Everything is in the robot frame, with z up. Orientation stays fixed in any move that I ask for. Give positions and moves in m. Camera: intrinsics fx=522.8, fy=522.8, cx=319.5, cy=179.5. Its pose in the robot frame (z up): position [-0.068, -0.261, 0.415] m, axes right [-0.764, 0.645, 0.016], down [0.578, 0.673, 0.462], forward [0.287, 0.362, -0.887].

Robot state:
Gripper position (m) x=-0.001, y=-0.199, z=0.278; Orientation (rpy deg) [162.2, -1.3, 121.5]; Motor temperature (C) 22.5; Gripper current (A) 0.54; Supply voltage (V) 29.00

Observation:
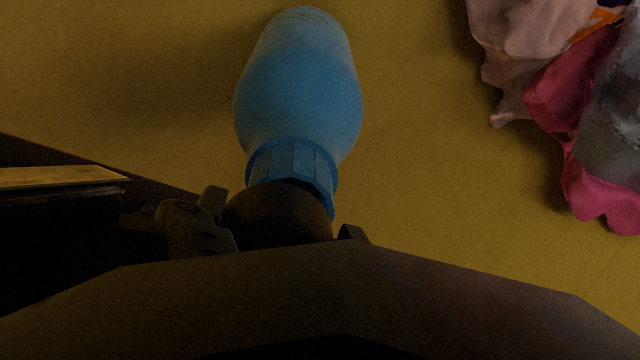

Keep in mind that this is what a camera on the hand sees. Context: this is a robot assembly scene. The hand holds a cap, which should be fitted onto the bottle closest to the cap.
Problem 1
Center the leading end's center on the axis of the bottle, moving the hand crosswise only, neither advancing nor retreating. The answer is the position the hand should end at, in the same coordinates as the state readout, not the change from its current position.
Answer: x=-0.004, y=-0.196, z=0.278

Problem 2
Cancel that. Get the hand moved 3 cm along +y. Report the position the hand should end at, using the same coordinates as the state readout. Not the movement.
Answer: x=-0.001, y=-0.169, z=0.278
